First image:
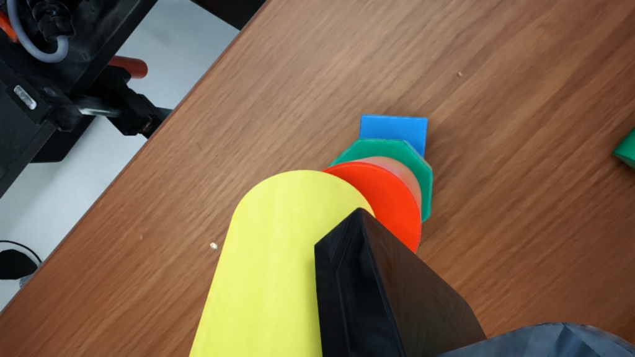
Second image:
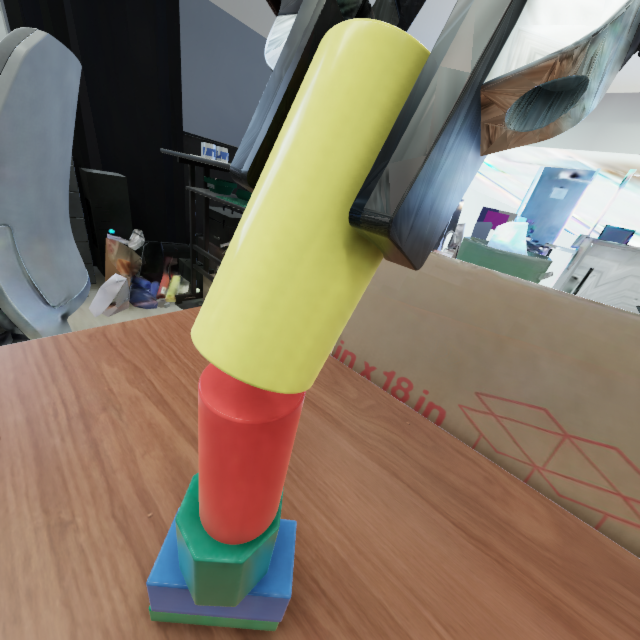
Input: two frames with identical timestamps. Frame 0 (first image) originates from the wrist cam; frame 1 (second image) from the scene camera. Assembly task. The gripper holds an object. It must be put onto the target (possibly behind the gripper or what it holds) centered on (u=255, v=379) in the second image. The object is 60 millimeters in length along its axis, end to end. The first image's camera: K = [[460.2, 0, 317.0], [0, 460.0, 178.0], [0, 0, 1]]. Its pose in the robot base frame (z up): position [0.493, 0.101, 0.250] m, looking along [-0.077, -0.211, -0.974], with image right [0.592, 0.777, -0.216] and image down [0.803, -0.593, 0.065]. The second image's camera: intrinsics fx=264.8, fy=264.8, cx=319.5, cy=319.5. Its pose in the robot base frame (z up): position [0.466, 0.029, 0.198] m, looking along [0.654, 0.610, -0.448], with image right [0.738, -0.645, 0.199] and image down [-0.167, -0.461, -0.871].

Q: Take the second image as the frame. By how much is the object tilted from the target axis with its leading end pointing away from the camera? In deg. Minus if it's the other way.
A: -13
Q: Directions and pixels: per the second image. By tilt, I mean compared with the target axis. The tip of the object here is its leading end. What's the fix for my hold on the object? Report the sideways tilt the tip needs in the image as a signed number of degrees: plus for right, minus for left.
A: 19°
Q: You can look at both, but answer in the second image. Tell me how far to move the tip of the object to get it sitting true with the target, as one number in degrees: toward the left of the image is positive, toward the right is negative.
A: -19°
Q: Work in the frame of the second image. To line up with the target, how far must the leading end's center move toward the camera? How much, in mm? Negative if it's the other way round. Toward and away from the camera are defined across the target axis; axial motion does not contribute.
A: -8.2
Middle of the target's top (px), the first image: (354, 226)
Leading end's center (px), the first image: (304, 237)
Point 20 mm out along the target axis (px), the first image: (339, 244)
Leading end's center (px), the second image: (255, 355)
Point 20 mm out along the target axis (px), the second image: (262, 317)
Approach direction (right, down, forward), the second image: [-0.20, 0.87, 0.45]
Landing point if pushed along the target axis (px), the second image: (250, 400)
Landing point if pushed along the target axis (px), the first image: (319, 225)
